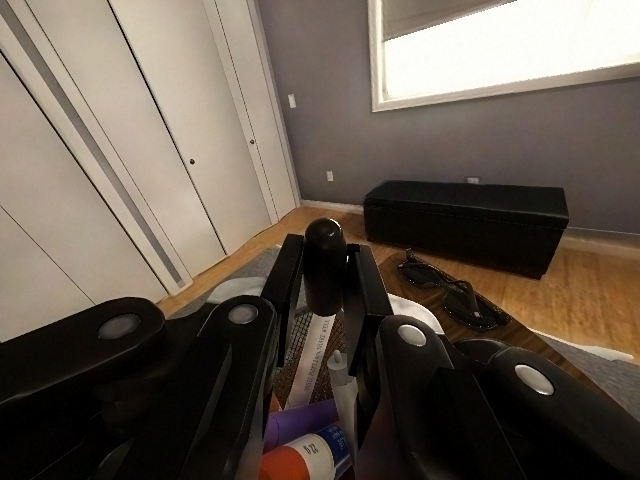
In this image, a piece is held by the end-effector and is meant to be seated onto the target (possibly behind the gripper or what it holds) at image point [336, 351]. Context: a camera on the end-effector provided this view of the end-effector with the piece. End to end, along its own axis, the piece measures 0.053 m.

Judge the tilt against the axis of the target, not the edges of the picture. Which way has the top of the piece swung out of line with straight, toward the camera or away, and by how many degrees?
Toward the camera, 24°
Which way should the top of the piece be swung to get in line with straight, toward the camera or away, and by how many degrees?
Away from the camera, 24°
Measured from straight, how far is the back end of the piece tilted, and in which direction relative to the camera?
24°, toward the camera
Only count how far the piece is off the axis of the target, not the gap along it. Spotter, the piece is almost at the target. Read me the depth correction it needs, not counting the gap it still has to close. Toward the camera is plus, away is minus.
-2.6 mm
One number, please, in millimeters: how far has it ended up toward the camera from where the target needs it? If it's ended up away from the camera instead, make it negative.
+2.6 mm
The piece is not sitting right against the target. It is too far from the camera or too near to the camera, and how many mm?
Too near to the camera, by 2.6 mm.
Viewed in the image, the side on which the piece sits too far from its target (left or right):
Right
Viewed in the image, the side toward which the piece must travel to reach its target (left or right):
Left
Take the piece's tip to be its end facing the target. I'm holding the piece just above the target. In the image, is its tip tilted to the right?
No
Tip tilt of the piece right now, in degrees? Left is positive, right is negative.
+6°
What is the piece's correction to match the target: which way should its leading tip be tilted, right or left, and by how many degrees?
Right, 6 degrees
